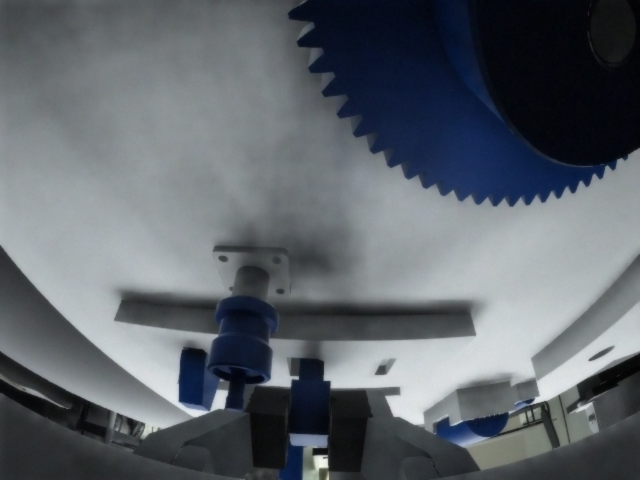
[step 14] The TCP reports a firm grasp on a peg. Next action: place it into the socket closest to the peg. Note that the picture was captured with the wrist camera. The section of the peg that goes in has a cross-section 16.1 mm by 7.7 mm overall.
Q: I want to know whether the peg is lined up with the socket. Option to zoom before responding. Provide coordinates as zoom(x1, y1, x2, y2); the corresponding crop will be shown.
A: zoom(260, 330, 400, 470)
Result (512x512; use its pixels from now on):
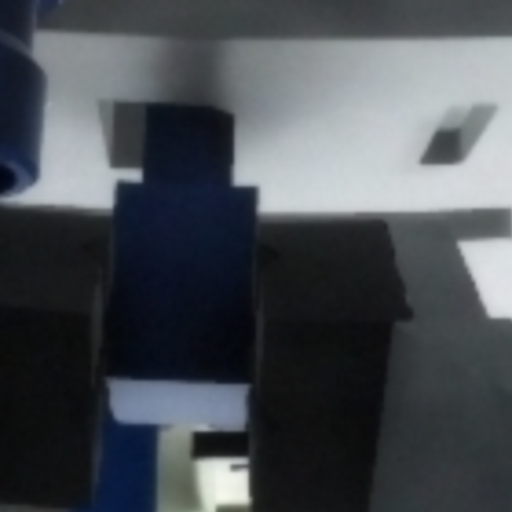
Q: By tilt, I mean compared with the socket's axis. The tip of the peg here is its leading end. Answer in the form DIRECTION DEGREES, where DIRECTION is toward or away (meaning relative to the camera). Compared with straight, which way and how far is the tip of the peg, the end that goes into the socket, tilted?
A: away 4
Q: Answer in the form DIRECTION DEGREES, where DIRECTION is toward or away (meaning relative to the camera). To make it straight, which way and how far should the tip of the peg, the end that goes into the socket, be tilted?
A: toward 4
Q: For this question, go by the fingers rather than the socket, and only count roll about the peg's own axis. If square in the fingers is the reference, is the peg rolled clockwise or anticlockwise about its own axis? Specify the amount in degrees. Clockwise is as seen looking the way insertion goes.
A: 0 degrees
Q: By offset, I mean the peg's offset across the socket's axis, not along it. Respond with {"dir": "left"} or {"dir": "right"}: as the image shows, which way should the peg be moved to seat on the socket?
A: {"dir": "left"}
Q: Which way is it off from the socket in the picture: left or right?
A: Right
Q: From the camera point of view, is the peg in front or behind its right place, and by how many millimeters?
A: In front, 3 mm
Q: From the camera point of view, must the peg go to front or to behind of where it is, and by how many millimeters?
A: To behind, 3 mm
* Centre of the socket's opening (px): (158, 140)
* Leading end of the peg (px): (191, 141)
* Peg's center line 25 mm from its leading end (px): (179, 401)
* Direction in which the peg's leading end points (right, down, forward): [0.03, -0.67, 0.74]
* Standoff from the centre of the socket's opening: 1 mm
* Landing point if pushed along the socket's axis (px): (191, 130)
